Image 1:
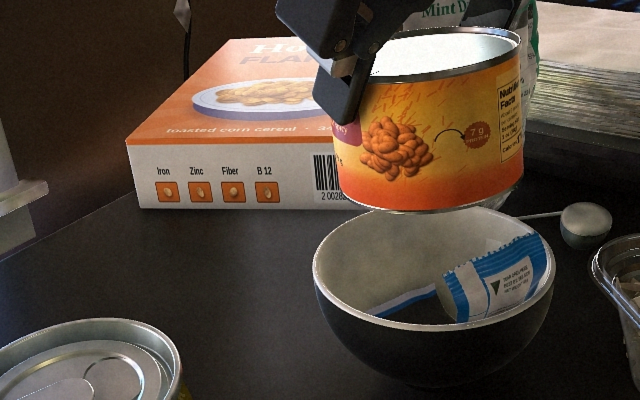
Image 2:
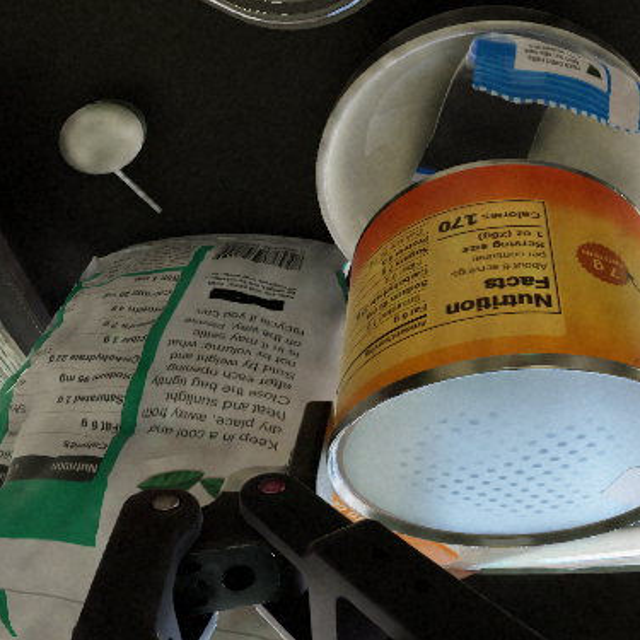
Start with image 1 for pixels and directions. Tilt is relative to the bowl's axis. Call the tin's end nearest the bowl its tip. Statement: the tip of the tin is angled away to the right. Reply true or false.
true

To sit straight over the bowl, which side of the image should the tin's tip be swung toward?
Left

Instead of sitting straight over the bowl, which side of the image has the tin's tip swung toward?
Right

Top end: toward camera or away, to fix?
toward

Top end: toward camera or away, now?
away
